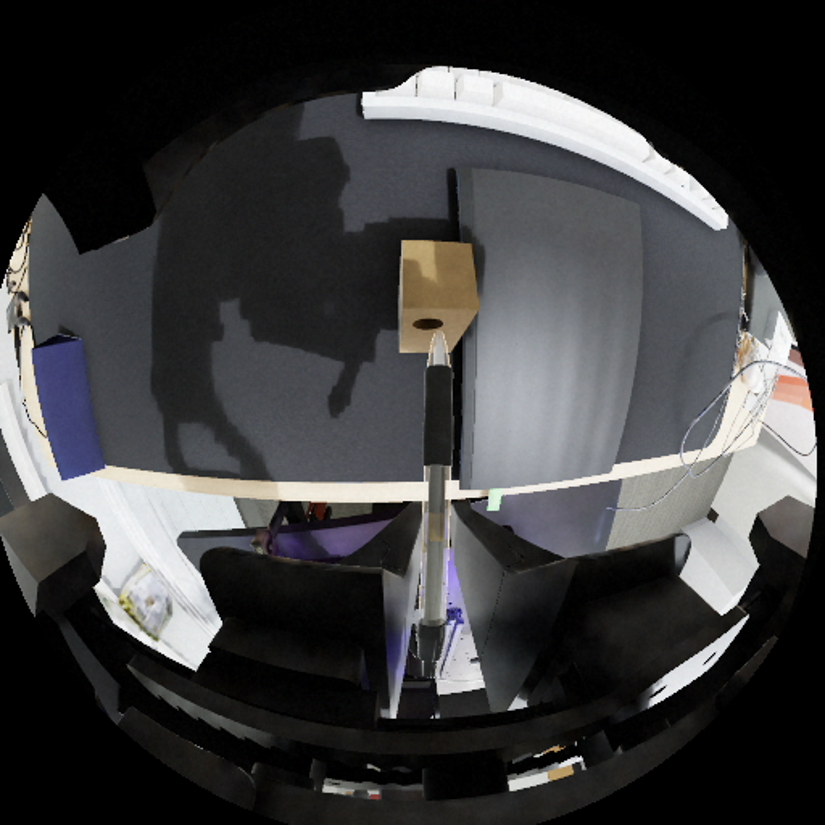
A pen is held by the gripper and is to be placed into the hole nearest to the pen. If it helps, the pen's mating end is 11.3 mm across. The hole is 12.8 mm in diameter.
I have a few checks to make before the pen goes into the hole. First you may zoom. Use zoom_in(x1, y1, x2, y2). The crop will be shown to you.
zoom_in(360, 260, 530, 430)
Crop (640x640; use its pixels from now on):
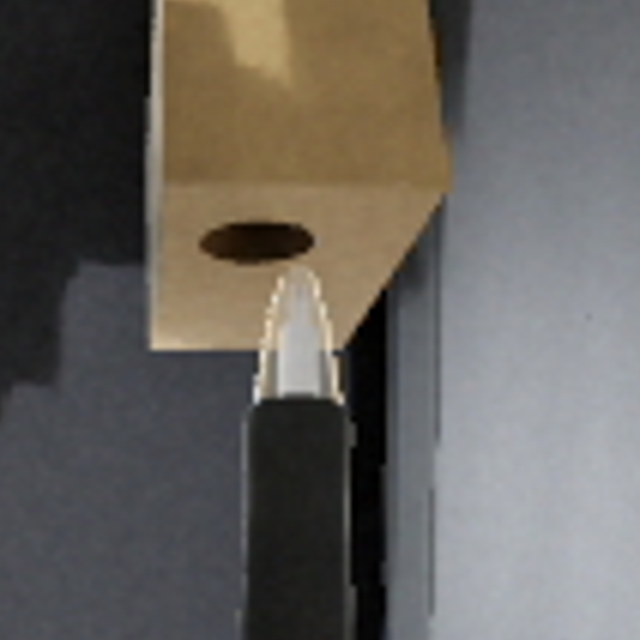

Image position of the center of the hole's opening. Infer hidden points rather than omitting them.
[256, 243]

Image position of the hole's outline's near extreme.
[254, 220]

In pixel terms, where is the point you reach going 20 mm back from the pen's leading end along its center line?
[297, 439]

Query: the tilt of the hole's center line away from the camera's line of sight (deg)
68°

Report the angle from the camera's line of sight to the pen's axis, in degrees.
60°

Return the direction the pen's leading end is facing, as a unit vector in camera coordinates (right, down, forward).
[0.03, -0.97, 0.25]

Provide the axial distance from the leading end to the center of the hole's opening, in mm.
3.1 mm

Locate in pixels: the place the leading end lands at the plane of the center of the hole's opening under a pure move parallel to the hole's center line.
[296, 249]

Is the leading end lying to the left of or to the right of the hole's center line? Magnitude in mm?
right, 4.4 mm

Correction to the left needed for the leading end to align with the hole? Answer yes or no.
yes

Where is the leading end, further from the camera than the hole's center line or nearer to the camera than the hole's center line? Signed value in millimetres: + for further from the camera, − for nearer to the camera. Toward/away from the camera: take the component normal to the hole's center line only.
2.5

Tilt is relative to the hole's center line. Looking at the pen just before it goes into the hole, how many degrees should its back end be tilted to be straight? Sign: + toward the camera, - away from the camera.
-10°

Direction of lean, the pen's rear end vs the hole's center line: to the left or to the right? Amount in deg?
left, 2°

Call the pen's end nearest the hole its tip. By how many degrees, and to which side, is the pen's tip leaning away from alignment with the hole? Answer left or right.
2 degrees, right

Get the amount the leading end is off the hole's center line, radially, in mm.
5.0 mm
